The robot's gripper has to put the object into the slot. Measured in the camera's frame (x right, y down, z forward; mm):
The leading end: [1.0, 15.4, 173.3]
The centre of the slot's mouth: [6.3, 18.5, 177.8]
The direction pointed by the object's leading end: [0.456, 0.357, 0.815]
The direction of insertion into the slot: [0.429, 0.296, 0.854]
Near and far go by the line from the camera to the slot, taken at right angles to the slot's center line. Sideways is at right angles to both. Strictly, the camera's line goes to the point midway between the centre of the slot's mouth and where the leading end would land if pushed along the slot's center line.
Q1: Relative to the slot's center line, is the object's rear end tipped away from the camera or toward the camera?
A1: away
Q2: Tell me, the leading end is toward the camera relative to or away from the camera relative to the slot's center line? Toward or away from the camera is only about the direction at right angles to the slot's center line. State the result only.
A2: away
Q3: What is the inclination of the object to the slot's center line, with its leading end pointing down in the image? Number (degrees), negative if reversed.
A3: 3
